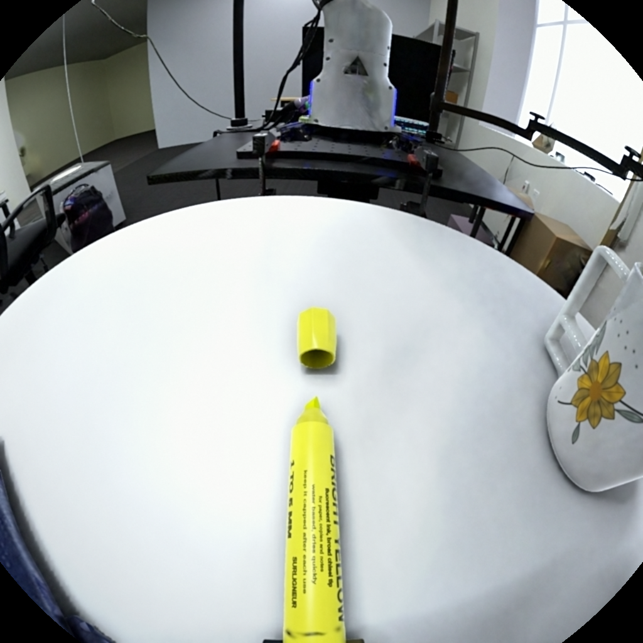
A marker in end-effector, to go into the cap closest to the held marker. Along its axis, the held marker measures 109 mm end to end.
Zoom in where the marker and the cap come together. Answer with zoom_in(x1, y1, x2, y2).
zoom_in(200, 340, 380, 520)
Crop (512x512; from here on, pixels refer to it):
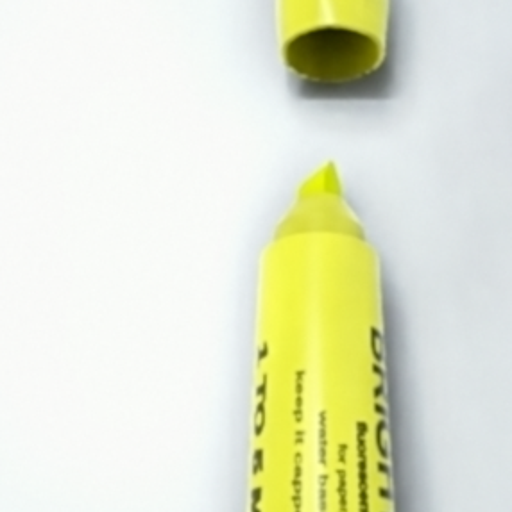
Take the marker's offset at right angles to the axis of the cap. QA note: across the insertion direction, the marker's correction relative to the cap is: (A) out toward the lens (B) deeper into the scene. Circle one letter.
A
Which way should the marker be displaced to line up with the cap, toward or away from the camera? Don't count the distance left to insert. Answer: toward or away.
toward
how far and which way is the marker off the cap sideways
1.8 mm left
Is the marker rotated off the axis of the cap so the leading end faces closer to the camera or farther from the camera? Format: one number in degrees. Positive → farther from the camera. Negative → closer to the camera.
9
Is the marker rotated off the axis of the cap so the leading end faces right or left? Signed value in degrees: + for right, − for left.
1
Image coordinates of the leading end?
(322, 165)
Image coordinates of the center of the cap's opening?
(332, 55)
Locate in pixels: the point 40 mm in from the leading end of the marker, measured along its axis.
(323, 427)
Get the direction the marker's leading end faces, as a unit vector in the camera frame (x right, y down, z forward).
[-0.02, -0.63, 0.78]
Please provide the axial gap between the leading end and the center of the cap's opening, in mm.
16.8 mm
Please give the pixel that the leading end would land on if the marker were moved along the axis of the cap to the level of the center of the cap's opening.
(321, 70)
